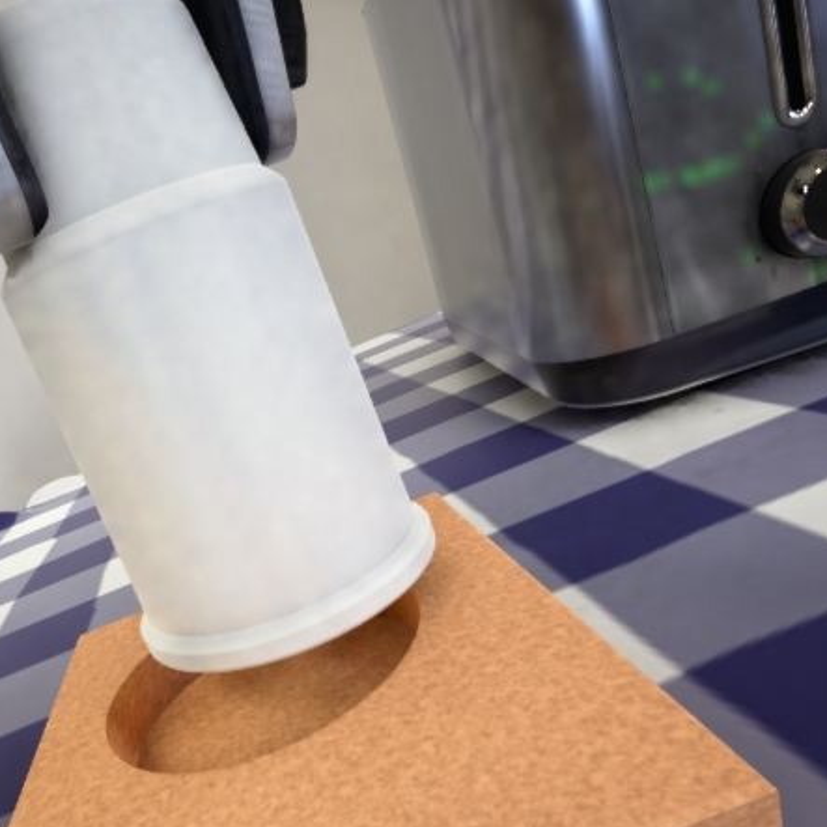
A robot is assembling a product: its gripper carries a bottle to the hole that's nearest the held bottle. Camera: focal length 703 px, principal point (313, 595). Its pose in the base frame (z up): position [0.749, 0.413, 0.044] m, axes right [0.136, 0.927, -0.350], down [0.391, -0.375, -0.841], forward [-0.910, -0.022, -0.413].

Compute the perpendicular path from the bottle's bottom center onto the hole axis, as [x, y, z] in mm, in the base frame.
[3.4, -8.2, 0.0]
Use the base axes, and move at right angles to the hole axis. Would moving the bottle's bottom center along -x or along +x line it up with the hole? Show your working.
Move right ≈ -8.5 mm, along [-0.09, 1.00, 0.00]
Move farther from the camera ≈ -2.6 mm, along [-1.00, -0.09, 0.00]
x: -8.5 × -0.09 + -2.6 × -1.0 = 3.4 mm
Final answer: +x
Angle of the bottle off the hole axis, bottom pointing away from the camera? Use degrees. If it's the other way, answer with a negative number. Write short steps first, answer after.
Bottom at (289, 584)
50 mm back along its center line: (142, 233)
If it were straight, that would be at (139, 234)
The difference has a component of 0.6 px farther from the camera
At about 0.94 px/mm, that's 0.6 / 0.94 = 0.6 mm
Its back end leans asin(0.6 / 50) = 1° that way, so its bottom points closer to the camera
Final answer: -1
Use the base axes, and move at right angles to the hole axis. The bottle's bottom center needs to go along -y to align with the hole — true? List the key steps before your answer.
Move right ≈ -8.5 mm, along [-0.09, 1.00, 0.00]
Move farther from the camera ≈ -2.6 mm, along [-1.00, -0.09, 0.00]
y: -8.5 × 1.0 + -2.6 × -0.09 = -8.3 mm
Final answer: yes
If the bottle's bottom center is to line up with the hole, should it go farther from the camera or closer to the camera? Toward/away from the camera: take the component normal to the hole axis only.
closer
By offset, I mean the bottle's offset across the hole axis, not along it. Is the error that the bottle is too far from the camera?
Yes
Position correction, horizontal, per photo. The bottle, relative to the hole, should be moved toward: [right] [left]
Left
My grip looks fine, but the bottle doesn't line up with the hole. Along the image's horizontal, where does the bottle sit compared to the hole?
To the right of it.
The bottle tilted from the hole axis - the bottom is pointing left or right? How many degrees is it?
0°
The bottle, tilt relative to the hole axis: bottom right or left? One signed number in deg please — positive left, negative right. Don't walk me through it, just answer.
0
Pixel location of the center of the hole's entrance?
(259, 654)
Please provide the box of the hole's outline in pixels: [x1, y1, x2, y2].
[106, 568, 420, 773]
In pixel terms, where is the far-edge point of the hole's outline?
(238, 595)
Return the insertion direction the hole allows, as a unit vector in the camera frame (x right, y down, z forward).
[0.35, 0.84, 0.41]
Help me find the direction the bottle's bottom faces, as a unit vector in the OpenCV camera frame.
[0.35, 0.85, 0.40]
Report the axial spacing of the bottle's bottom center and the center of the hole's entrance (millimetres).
7.3
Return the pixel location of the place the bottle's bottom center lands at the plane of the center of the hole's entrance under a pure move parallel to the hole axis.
(306, 624)
